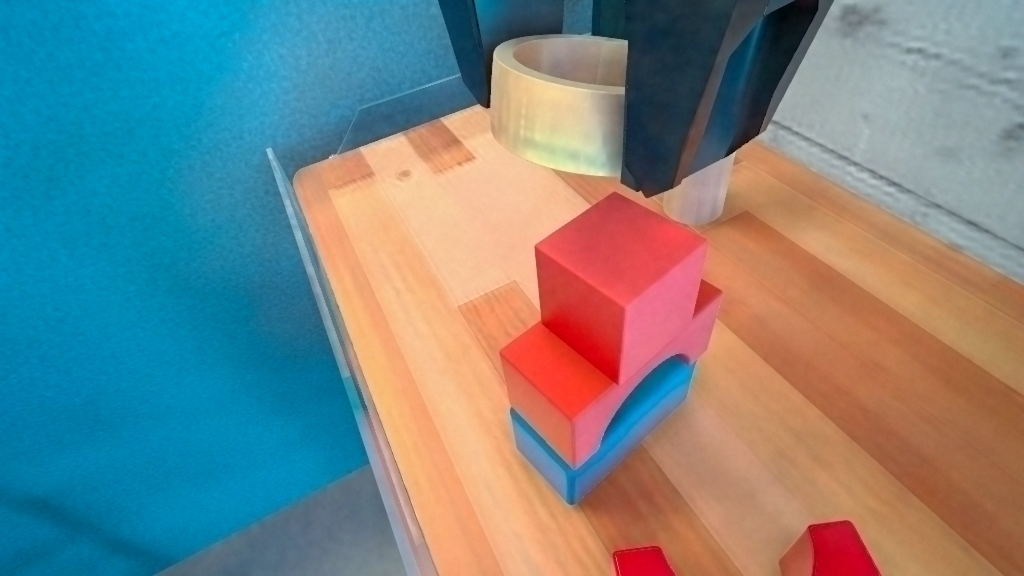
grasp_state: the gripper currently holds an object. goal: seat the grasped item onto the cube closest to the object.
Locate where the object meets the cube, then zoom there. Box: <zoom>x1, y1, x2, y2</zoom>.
<zoom>480, 0, 920, 440</zoom>
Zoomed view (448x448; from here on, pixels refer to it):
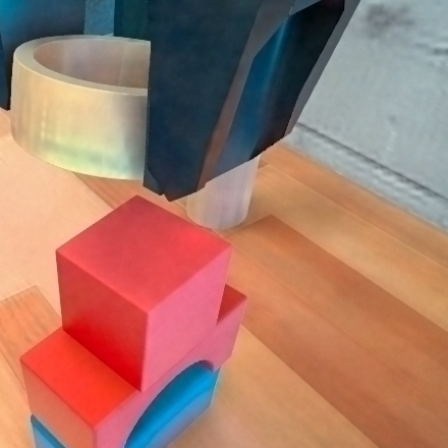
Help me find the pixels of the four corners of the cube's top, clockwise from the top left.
(52, 248), (137, 191), (236, 242), (148, 313)
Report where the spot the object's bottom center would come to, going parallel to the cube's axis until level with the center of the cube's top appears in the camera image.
(110, 227)
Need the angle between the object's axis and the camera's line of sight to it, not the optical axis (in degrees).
69.4°
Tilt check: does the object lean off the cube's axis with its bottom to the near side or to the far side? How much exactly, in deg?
Near side, 9.8°
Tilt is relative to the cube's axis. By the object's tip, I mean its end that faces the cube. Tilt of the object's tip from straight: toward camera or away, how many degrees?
Toward, 9.8°
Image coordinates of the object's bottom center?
(108, 136)
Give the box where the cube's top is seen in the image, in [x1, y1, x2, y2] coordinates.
[52, 191, 236, 313]
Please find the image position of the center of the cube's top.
(142, 245)
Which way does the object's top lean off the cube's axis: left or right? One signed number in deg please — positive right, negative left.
9.7
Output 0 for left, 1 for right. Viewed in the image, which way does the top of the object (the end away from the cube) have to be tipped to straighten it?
0
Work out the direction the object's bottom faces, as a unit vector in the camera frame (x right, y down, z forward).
[-0.07, 0.78, 0.62]
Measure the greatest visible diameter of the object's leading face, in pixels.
199 px
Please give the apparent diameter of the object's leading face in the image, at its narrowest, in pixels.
74 px
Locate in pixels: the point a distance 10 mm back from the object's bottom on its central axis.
(116, 86)
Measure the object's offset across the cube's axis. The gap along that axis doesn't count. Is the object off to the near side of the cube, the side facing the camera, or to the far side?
far
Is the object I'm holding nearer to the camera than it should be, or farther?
It's farther than it should be.
